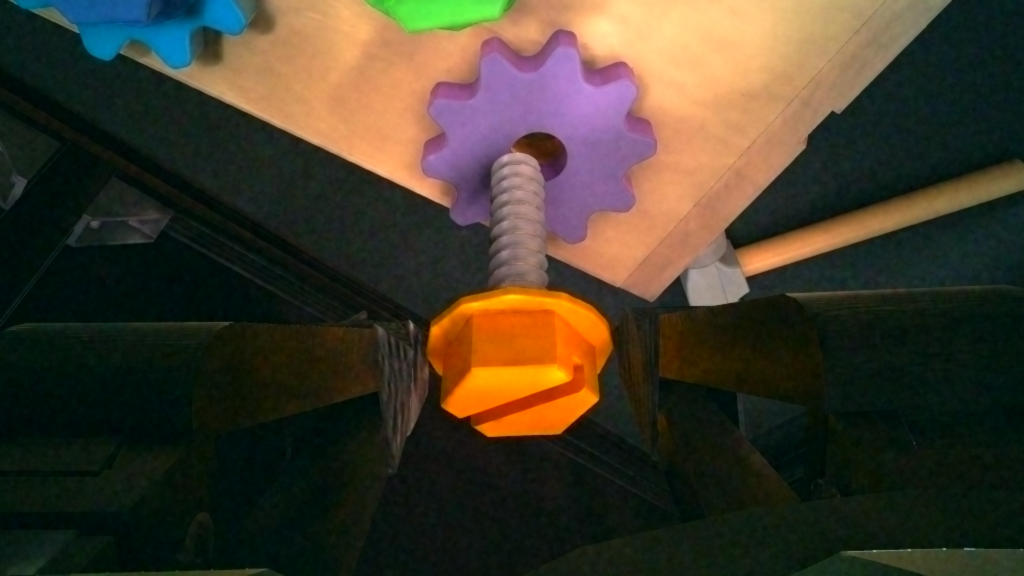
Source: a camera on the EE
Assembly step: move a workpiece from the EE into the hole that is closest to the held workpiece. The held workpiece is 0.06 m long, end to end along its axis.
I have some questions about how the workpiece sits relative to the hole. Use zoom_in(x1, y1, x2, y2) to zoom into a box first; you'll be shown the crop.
zoom_in(350, 70, 640, 360)
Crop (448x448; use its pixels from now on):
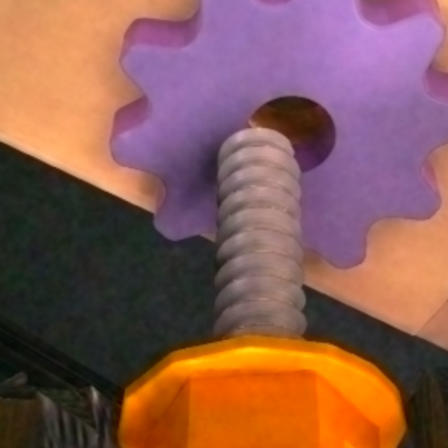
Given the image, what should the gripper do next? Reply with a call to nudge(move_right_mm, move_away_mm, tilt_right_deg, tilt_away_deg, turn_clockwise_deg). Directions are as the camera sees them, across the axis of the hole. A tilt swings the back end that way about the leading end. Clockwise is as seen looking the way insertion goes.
nudge(5.1, 0.2, 1, -10, 0)
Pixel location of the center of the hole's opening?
(290, 137)
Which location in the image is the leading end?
(256, 153)
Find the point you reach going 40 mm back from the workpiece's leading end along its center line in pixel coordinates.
(257, 374)
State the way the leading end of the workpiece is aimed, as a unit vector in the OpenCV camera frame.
[0.00, -0.78, 0.62]
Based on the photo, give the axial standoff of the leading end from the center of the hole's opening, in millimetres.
4.3 mm
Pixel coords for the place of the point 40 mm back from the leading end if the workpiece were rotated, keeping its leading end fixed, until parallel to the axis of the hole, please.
(258, 336)
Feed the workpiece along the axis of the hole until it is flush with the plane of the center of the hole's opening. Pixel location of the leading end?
(255, 137)
